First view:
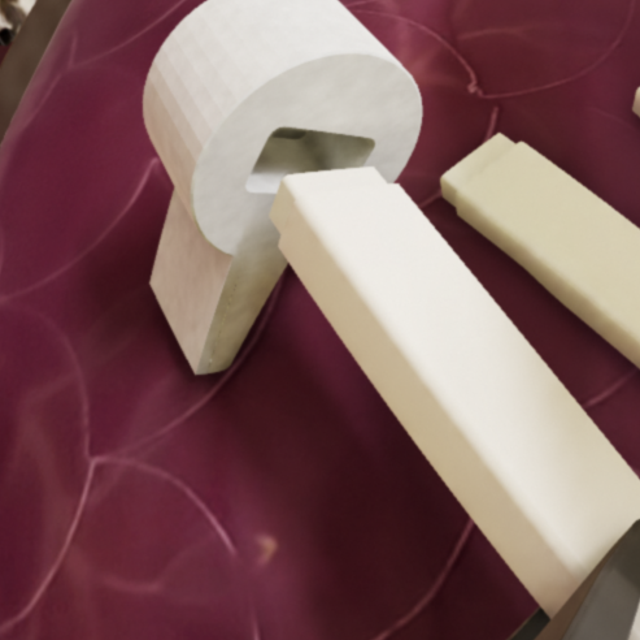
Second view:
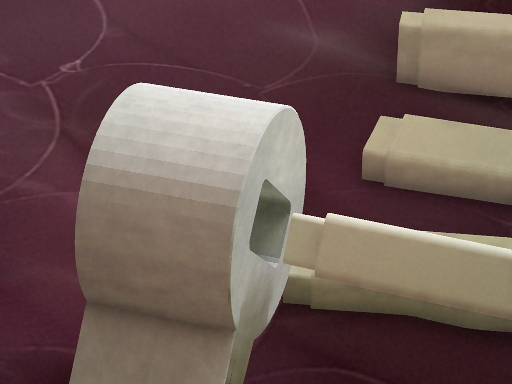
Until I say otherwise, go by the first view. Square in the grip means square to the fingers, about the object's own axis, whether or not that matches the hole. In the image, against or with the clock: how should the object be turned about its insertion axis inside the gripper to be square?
with the clock
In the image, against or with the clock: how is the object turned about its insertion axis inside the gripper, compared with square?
against the clock
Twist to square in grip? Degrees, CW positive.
+9°
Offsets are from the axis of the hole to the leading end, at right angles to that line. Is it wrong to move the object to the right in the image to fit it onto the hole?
No
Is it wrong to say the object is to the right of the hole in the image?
Yes
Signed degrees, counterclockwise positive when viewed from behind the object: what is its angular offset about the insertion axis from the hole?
+9
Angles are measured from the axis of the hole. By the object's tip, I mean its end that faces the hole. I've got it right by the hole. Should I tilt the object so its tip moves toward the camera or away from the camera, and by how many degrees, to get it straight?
Tip away from the camera, 2°
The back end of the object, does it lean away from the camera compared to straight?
Yes
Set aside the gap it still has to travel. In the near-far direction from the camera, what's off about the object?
It's too far from the camera.
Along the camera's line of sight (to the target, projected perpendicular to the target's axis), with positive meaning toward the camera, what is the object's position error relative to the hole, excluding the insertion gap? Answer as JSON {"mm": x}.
{"mm": -1.8}
